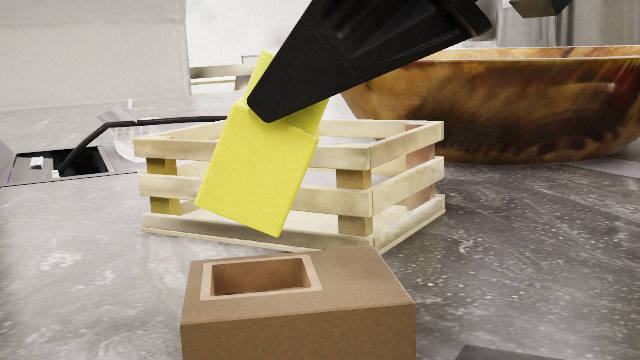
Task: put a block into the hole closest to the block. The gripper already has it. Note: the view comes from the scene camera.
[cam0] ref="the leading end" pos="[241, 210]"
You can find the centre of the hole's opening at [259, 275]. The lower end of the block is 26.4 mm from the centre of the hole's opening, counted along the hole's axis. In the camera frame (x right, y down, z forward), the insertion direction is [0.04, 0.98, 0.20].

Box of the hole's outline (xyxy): [209, 257, 312, 296]
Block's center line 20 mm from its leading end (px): [260, 161]
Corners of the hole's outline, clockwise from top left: [212, 264], [301, 257], [312, 287], [209, 296]
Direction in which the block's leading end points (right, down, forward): [-0.38, 0.90, 0.19]
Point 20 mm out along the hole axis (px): [255, 224]
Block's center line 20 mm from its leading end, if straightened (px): [237, 156]
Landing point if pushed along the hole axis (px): [245, 278]

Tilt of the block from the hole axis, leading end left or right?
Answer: Left

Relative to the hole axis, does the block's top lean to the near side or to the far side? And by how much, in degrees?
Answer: 4° to the near side

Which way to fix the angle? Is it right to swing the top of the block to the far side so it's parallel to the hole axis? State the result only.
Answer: Yes

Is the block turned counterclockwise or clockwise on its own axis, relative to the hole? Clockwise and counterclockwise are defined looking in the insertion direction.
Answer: Clockwise

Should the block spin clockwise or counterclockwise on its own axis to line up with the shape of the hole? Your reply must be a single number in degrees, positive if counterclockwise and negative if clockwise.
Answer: 7

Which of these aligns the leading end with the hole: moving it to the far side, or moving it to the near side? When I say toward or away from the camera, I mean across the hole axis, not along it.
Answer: Far side

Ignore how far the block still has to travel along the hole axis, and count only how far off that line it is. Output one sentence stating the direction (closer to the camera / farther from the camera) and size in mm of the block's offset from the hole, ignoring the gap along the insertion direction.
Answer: The block is 2 mm closer to the camera.

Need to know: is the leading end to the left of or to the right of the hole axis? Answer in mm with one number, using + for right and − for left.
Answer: -5

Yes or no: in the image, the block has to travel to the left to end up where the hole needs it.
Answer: No
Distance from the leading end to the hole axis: 5 mm
